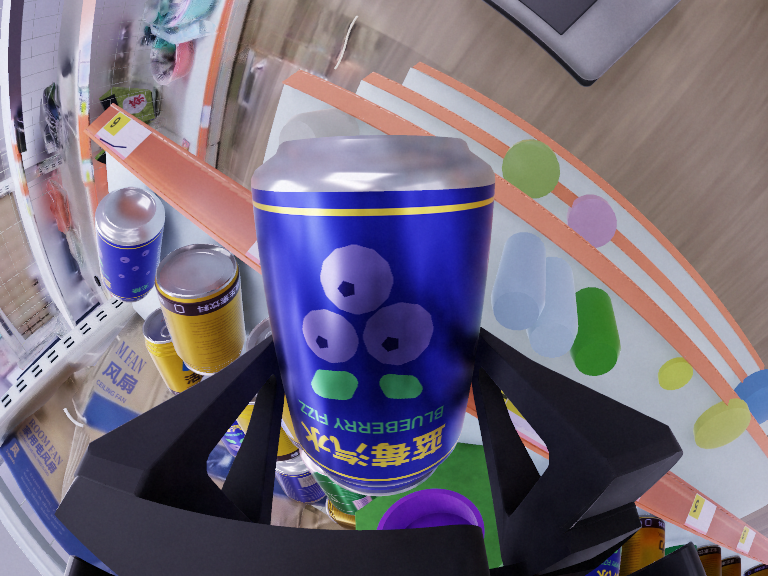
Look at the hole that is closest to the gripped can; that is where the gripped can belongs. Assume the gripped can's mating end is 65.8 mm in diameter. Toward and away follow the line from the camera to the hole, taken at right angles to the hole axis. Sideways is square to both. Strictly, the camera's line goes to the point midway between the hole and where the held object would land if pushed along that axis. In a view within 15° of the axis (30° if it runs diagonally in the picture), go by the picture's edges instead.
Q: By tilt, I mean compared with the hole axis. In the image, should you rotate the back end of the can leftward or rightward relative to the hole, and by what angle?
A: Leftward, 15°
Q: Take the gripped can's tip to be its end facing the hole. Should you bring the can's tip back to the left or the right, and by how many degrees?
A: The right, 15°
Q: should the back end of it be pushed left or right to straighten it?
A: left
